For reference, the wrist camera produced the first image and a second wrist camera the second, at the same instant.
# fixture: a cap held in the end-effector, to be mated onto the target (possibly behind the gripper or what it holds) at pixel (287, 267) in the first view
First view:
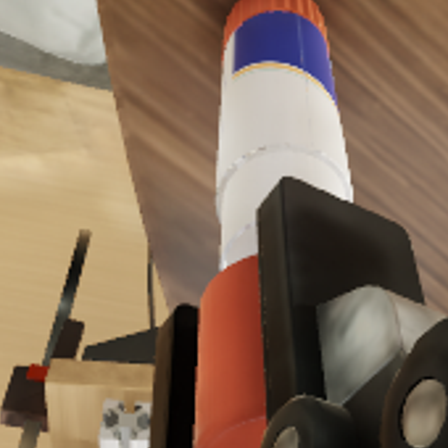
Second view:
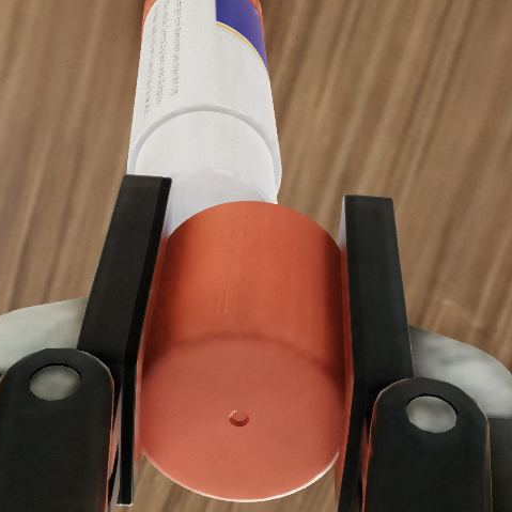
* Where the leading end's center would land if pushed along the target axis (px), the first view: (285,233)
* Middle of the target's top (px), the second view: (205,234)
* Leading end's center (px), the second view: (252,283)
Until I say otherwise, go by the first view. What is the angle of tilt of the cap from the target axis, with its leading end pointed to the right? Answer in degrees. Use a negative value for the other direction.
1
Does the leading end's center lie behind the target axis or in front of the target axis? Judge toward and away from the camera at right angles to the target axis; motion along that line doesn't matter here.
In front
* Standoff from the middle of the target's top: 19.0 mm
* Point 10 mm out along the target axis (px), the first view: (289,306)
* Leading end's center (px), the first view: (290,311)
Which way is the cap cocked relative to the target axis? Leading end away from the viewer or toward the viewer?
Toward
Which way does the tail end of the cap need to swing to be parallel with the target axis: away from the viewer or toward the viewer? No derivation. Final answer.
Toward
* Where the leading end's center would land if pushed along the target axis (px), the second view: (246,211)
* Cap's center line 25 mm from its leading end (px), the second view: (239,414)
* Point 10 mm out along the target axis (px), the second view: (205,271)
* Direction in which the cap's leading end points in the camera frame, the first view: [0.05, -0.71, 0.70]
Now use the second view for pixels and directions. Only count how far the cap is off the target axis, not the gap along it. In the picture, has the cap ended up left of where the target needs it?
No
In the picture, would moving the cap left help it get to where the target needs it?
Yes
